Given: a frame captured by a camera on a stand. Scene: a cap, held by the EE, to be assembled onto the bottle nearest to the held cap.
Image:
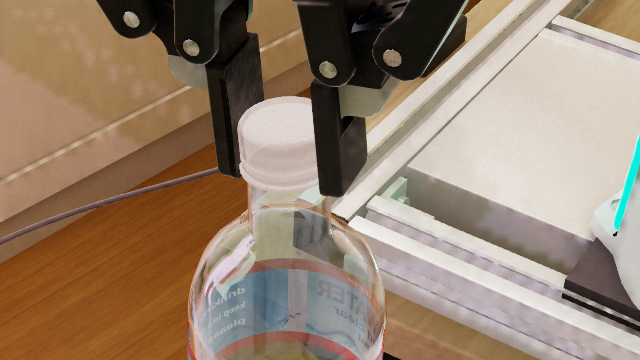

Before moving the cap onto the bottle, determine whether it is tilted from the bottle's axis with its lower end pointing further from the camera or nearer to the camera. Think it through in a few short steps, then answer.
If it were straight, the cap would be seen about 52° from end-on
It's seen about 56° from end-on
Its tail end leans 56 - 52 = 4° further from the camera, so its lower end points nearer to the camera
So: nearer
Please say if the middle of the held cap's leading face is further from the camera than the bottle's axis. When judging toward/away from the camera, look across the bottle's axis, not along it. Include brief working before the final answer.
Lower end at [289, 163], bottle at [290, 183]
Gap along the axis ≈ 8.6 mm
Pushed straight on, it lands at [288, 187]
Its miss has a component of 3.2 px nearer to the camera
Scale that way ≈ 2.16 px/mm
Offset = 3.2 / 2.16 = 1.5 mm
So: no
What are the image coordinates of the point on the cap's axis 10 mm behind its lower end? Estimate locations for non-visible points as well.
[286, 134]
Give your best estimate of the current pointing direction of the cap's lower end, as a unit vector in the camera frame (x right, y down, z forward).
[0.07, 0.81, 0.58]
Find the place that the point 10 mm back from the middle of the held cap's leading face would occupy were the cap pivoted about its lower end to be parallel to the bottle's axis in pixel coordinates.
[289, 135]
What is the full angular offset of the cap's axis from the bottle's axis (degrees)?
7
